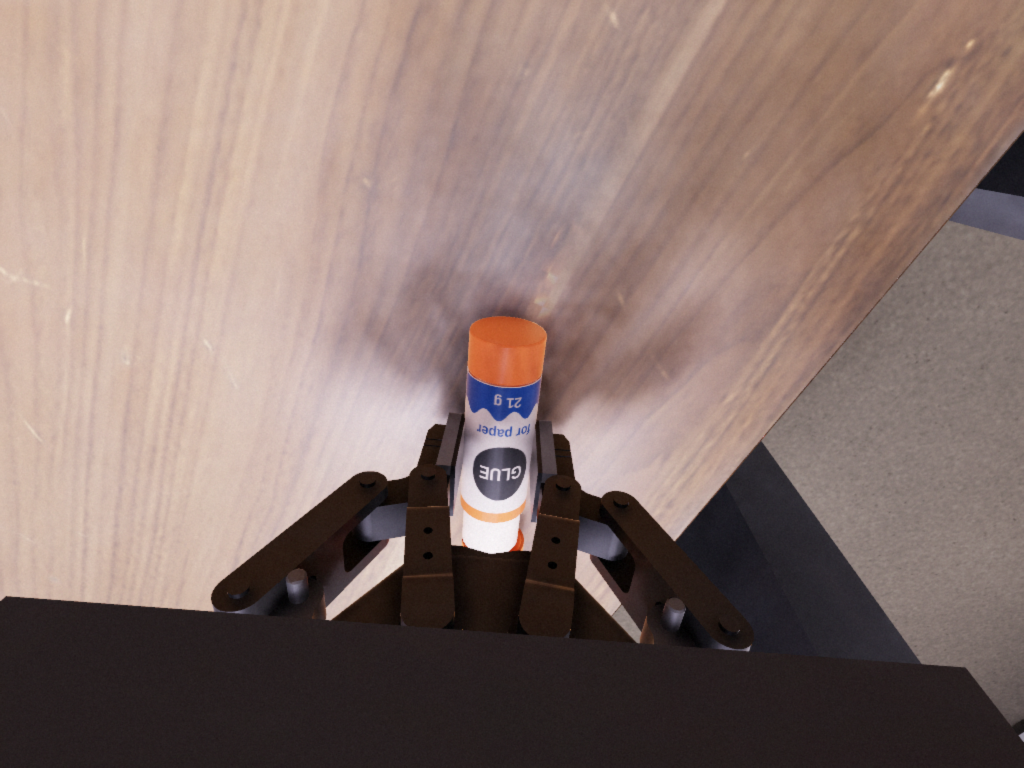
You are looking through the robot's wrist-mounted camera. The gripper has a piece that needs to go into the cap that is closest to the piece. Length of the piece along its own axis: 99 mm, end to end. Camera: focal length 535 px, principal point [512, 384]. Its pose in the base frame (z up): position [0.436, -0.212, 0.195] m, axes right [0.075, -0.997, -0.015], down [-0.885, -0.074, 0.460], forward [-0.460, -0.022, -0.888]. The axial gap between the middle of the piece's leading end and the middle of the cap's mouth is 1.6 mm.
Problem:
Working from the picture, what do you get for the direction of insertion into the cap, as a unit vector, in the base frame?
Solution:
[-1.00, 0.00, 0.00]

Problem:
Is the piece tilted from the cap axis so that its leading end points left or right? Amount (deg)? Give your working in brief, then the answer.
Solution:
Leading end at [489, 535]
50 mm back along its center line: [498, 442]
If it were straight, that would be at [496, 441]
The difference has a component of 1.5 px right
At about 2.48 px/mm, that's 1.5 / 2.48 = 0.6 mm
Its rear end leans asin(0.6 / 50) = 1° that way, so its leading end points left
So: left, 1°

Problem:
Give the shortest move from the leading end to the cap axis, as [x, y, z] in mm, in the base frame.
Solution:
[0.0, -1.6, -0.2]

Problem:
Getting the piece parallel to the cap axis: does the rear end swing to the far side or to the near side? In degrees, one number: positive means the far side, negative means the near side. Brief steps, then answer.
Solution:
If it were straight, the piece would be seen about 47° from end-on
It's seen about 46° from end-on
Its rear end leans 47 - 46 = 1° to the near side, so its leading end points to the far side
So: 1

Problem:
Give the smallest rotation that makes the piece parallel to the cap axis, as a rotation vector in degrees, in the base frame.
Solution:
[0, 1, 1]

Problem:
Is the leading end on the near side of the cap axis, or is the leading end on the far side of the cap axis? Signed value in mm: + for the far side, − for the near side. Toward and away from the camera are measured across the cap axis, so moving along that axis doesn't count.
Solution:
-0.2

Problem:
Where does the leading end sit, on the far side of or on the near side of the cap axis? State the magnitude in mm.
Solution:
near side, 0.2 mm

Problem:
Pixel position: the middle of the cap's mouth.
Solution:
[493, 537]

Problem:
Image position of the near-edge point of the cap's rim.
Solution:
[491, 558]

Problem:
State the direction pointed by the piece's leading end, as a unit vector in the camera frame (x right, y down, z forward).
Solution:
[-0.09, 0.88, 0.47]

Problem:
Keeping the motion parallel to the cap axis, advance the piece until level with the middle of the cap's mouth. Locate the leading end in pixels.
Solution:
[489, 537]

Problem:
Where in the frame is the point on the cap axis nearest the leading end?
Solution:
[493, 535]
